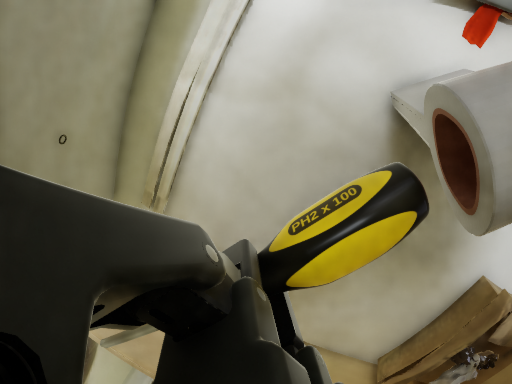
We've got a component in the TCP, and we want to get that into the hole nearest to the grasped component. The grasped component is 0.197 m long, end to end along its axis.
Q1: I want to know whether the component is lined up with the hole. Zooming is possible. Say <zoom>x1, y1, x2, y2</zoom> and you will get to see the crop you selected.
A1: <zoom>200, 50, 500, 350</zoom>
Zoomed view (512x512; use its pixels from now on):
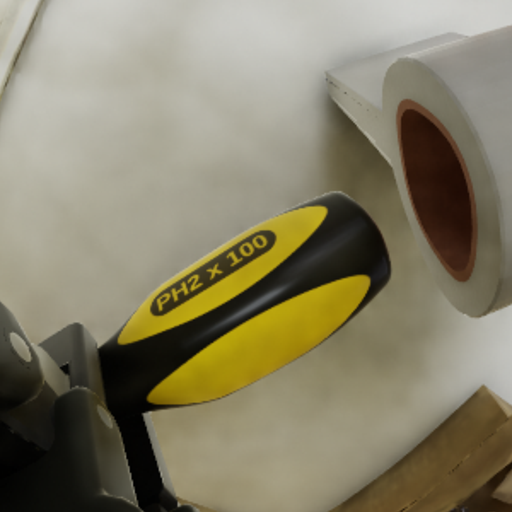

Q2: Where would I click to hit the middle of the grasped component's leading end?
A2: (370, 230)

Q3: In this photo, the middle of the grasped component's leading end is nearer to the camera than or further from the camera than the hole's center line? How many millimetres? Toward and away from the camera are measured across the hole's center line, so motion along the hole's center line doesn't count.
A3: further, 9.9 mm

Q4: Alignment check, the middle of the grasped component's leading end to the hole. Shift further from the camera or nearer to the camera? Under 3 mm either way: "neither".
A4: nearer

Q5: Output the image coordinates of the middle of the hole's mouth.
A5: (434, 189)

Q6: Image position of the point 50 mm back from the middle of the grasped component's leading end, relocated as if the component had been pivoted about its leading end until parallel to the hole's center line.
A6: (159, 295)

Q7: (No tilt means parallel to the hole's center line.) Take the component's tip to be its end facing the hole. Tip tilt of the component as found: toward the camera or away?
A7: As found, the tip is tilted 5.2° away from the camera.

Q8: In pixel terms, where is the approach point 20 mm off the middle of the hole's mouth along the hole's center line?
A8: (346, 220)

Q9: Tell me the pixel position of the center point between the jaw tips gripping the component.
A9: (79, 387)

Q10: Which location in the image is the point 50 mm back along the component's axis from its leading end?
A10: (176, 349)

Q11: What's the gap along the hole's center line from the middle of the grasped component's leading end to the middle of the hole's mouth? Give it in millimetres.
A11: 13.8 mm

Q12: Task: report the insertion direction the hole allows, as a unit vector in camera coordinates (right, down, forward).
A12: [0.88, -0.30, -0.38]

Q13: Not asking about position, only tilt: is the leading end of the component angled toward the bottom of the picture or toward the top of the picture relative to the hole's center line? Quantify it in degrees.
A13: up, 14.5°

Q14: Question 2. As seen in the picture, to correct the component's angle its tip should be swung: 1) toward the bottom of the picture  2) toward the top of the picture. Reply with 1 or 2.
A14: 1

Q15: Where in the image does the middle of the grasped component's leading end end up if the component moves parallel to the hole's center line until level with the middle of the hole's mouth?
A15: (425, 211)
